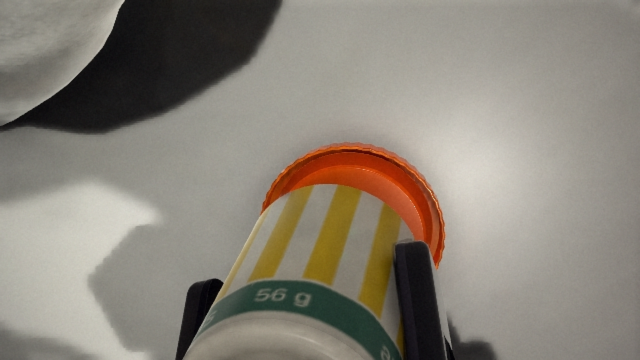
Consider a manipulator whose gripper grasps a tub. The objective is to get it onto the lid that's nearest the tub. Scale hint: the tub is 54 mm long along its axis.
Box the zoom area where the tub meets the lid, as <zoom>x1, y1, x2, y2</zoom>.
<zoom>200, 60, 500, 360</zoom>
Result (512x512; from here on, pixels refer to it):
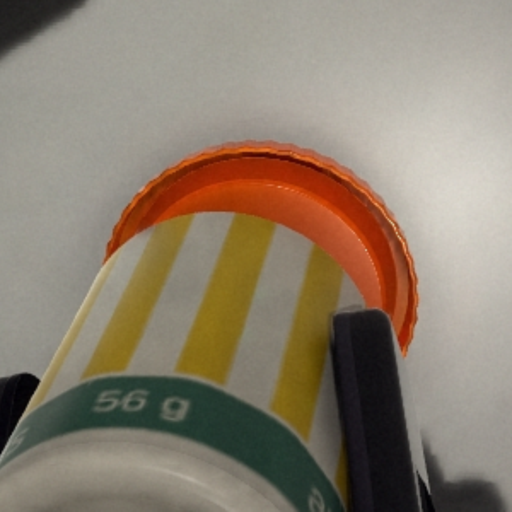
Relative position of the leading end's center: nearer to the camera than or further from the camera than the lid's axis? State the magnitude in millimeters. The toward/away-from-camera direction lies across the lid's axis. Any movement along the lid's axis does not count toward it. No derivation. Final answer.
5.2 mm further
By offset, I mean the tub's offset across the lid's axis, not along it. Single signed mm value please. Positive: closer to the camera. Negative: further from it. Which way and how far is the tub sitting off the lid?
-5.2
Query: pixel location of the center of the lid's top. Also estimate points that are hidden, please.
(254, 304)
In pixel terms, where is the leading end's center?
(225, 354)
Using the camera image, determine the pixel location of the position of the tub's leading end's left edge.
(82, 315)
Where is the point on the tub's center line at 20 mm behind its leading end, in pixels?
(201, 425)
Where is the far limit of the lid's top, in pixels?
(227, 413)
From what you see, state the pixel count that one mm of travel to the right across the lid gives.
6.2
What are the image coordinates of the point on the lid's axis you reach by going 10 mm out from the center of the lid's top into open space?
(248, 333)
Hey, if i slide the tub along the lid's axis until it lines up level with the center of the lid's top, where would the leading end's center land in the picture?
(232, 327)
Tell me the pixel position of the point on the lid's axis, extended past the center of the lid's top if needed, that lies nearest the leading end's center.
(249, 329)
